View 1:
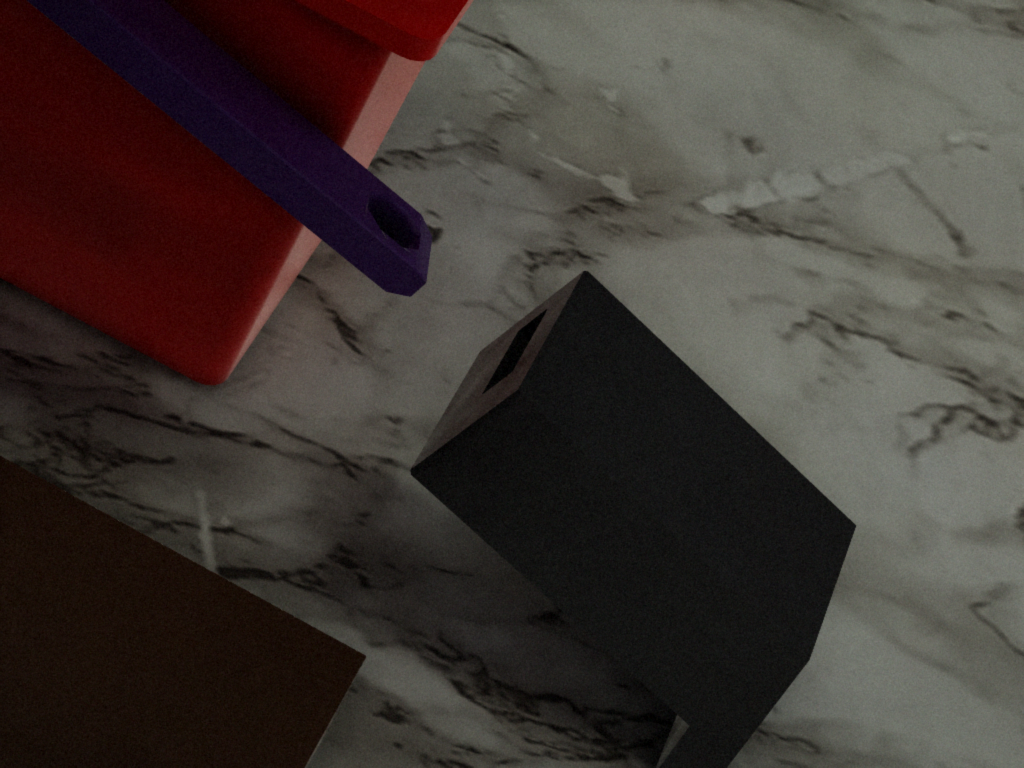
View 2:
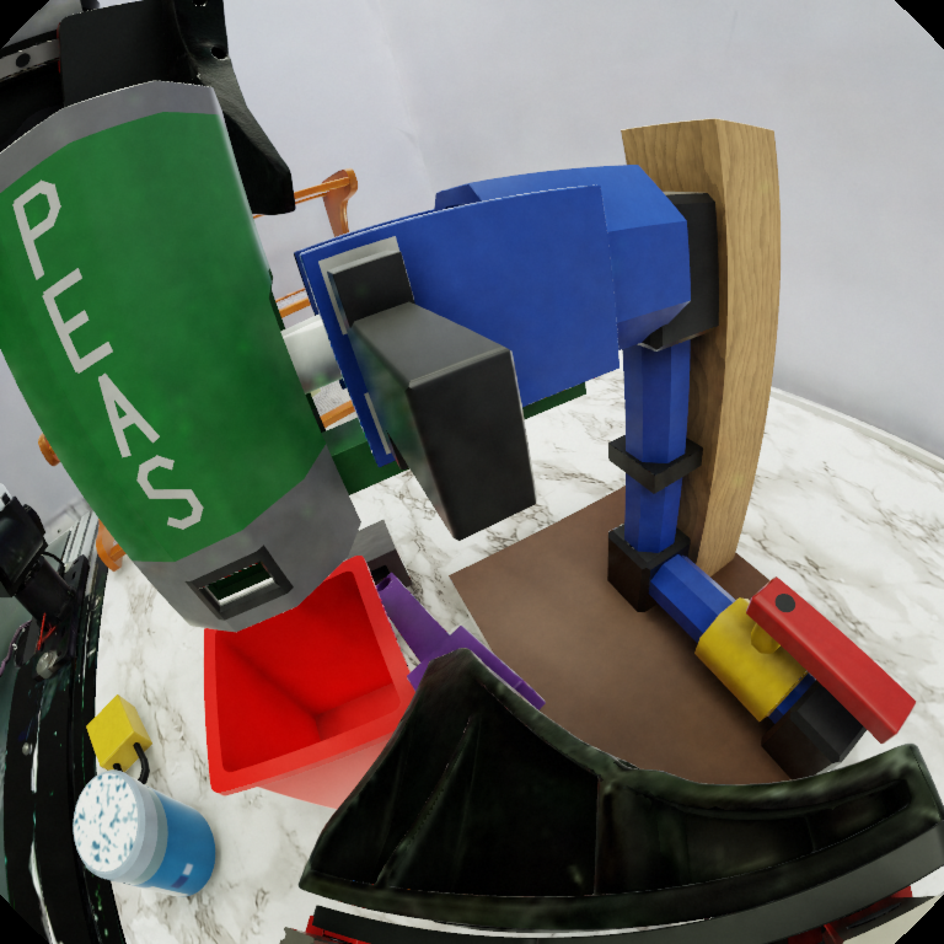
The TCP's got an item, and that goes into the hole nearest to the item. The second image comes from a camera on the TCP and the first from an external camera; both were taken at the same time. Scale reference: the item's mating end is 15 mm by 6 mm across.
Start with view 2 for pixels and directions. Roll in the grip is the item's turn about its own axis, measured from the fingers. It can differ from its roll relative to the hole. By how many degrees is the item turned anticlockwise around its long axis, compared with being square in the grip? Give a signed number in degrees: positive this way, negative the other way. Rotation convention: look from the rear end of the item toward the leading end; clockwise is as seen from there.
-1.4
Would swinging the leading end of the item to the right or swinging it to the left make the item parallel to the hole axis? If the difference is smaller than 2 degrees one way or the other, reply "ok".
Right
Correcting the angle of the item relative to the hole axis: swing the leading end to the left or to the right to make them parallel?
Right
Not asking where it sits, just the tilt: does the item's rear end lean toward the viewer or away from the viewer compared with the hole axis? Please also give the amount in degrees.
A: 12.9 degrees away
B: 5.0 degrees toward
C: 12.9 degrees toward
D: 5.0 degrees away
B
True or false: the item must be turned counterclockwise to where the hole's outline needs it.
False
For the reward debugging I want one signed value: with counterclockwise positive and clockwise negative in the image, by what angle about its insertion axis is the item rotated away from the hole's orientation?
15.3°
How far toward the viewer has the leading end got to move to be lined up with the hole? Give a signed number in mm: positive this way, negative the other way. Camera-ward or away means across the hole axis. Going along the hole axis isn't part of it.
-3.3
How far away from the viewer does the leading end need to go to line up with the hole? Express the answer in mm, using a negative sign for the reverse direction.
3.3
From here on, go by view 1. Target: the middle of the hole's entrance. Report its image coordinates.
x=515, y=350
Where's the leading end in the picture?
x=422, y=267
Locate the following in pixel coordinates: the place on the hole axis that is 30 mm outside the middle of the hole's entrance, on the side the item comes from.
x=365, y=212
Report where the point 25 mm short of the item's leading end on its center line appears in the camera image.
x=289, y=158
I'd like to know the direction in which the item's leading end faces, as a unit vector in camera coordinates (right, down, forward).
[0.72, 0.59, 0.36]
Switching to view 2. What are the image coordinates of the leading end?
x=383, y=583
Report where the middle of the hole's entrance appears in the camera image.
x=375, y=575
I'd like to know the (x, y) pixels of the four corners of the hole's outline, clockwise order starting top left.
x=360, y=576, x=385, y=564, x=390, y=574, x=365, y=586
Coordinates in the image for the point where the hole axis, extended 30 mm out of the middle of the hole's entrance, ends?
x=381, y=598
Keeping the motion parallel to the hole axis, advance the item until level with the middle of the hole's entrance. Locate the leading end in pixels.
x=379, y=569
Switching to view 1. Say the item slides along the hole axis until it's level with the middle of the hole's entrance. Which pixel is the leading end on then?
x=518, y=356
